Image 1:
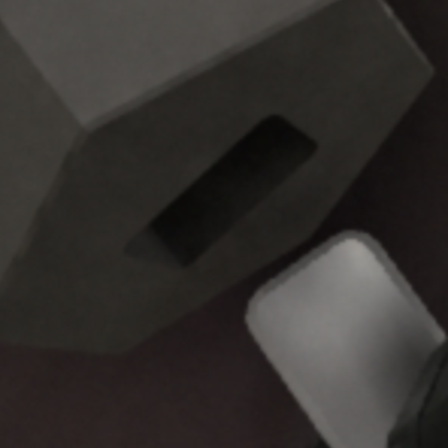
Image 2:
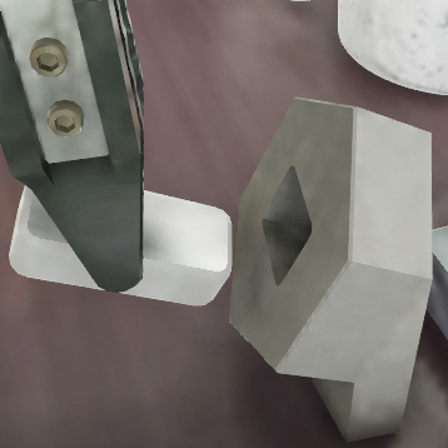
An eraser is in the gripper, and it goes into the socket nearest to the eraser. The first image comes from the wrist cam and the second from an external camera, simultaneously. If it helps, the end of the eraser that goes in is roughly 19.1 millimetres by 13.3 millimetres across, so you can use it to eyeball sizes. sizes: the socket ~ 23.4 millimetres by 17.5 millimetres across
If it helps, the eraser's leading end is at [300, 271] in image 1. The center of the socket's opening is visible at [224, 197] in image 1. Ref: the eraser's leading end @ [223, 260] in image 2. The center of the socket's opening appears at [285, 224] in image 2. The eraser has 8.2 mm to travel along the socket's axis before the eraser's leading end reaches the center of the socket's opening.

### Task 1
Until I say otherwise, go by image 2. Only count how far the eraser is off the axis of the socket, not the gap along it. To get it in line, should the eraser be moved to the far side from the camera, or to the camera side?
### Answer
To the camera side, 9.5 mm.

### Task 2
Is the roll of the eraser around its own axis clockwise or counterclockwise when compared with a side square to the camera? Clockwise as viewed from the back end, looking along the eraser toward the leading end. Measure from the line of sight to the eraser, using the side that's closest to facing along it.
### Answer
counterclockwise

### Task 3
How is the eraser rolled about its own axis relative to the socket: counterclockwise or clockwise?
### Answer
clockwise

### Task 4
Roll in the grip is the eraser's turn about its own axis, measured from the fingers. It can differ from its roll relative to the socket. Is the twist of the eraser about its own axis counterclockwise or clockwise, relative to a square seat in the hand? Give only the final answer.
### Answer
clockwise

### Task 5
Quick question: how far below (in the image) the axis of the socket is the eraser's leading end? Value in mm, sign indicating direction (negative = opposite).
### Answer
10.6

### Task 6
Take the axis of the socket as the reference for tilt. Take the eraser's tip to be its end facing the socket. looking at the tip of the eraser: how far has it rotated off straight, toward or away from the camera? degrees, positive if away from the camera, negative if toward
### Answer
-4°

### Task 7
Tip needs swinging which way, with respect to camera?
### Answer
Away from the camera.

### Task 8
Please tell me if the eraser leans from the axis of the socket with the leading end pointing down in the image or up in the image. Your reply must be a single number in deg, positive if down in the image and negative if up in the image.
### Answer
0
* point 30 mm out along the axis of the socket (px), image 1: [382, 398]
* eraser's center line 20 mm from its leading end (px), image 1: [392, 399]
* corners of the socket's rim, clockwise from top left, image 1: [116, 252], [272, 109], [322, 146], [182, 272]
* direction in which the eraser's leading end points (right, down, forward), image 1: [-0.58, -0.81, 0.08]
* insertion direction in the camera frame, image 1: [-0.61, -0.78, 0.14]
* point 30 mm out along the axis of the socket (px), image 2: [147, 190]
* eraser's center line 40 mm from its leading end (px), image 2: [27, 220]
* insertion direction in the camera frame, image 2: [0.82, 0.22, 0.53]
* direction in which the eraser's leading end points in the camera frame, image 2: [0.86, 0.22, 0.47]
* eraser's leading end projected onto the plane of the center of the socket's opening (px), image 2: [258, 267]
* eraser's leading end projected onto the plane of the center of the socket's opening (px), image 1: [262, 222]

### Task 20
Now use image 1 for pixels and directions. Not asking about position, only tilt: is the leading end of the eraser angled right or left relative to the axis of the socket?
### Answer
right
